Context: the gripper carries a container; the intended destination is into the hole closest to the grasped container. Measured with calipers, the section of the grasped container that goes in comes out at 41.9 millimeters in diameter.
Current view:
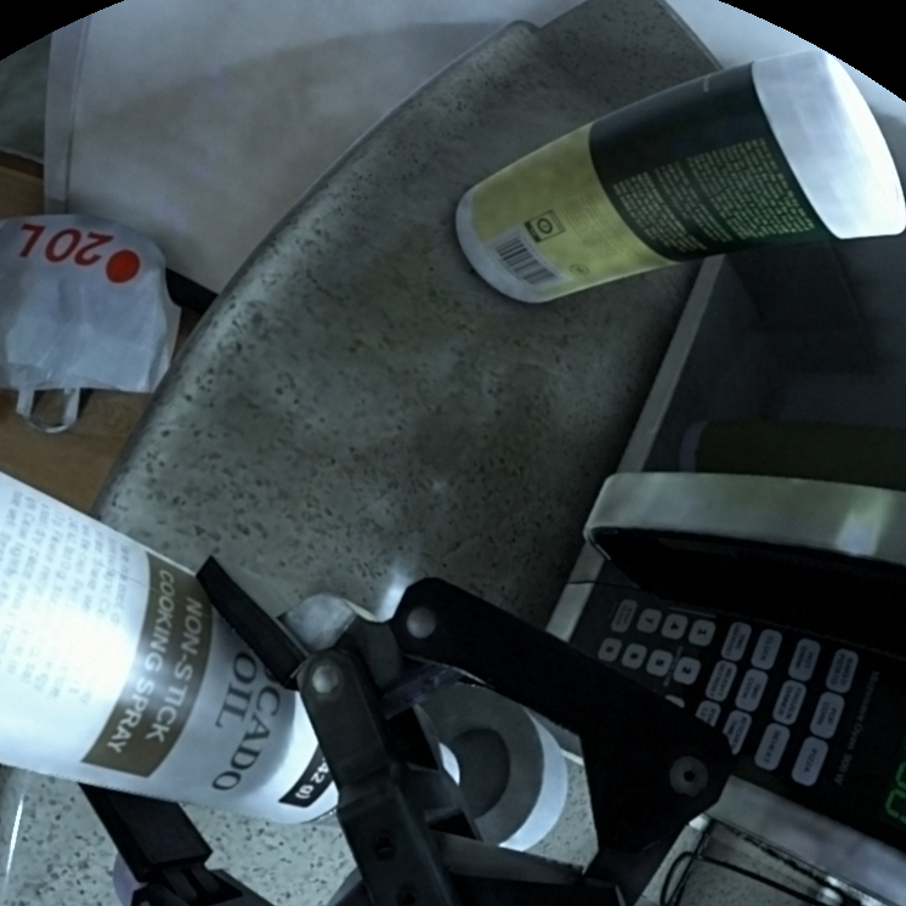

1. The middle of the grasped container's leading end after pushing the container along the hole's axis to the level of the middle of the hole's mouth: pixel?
[430, 780]
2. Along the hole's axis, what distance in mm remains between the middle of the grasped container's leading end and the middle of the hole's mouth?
4 mm
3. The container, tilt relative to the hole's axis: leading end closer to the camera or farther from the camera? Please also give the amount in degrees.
Closer, 7°
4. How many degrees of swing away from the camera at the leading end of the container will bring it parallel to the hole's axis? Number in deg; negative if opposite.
+7
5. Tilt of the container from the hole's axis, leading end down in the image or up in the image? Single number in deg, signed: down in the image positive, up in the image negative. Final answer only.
+2
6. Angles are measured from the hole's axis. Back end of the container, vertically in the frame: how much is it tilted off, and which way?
2°, up
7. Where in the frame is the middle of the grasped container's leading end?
[425, 779]
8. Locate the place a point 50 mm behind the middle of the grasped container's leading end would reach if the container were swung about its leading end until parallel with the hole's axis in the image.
[359, 760]
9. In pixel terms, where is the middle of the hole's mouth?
[458, 768]
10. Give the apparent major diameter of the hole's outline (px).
108 px
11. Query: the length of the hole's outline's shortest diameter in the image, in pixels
100 px
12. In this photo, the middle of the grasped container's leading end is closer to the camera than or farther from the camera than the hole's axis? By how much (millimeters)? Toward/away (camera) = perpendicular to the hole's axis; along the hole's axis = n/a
Farther, 10 mm
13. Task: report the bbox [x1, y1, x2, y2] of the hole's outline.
[409, 715, 510, 822]
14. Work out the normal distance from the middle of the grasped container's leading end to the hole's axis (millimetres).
13 mm
